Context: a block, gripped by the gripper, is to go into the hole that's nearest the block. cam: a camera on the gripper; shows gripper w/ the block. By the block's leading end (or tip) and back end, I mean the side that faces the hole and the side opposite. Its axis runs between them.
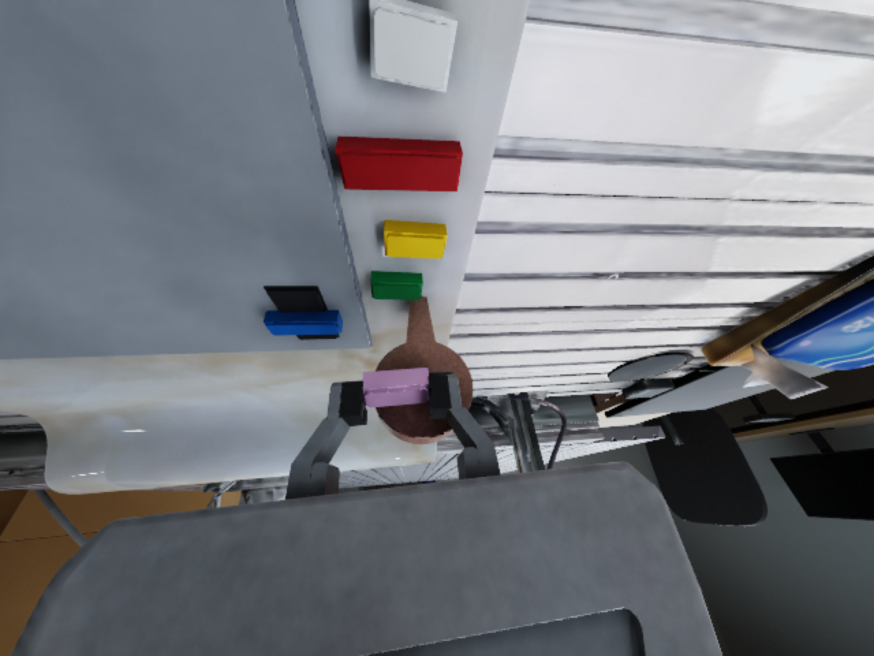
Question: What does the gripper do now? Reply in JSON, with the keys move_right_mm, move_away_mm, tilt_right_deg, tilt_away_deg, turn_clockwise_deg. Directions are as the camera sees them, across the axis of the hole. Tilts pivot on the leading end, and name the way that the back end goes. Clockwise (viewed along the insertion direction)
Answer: {"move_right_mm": 13.9, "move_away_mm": 10.9, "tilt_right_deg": 2, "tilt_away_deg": -12, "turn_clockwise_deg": 2}

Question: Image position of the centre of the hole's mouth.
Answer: [423, 384]

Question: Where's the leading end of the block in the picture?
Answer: [397, 396]

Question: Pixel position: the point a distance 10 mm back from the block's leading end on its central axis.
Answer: [396, 386]

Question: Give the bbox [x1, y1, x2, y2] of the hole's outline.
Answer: [394, 372, 452, 396]

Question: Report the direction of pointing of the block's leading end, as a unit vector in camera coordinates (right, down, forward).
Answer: [-0.05, 0.69, 0.72]

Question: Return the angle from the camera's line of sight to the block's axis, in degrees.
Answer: 29.6

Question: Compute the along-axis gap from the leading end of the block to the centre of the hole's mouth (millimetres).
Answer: 11.5

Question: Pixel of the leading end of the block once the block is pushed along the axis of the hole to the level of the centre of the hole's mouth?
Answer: [398, 402]
